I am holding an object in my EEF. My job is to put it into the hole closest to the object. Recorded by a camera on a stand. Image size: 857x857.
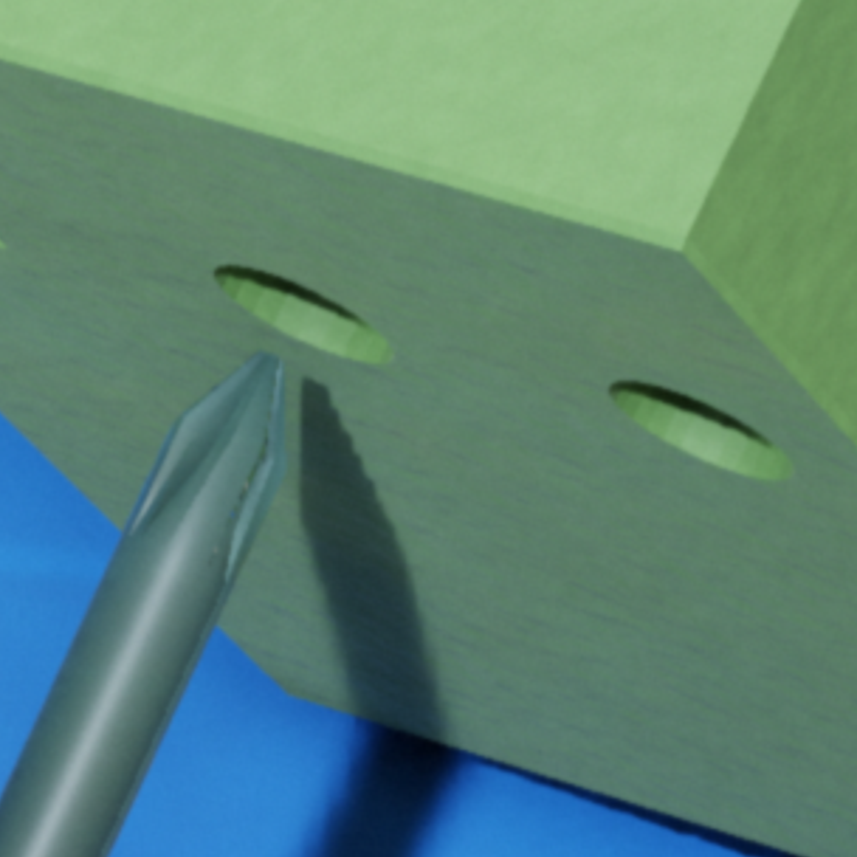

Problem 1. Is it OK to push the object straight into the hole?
Yes. It's lined up and straight, so guide it straight in.
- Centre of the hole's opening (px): (304, 314)
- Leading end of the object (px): (271, 356)
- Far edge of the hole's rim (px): (293, 336)
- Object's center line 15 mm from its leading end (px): (148, 623)
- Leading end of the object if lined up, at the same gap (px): (281, 362)
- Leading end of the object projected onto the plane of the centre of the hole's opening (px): (294, 309)
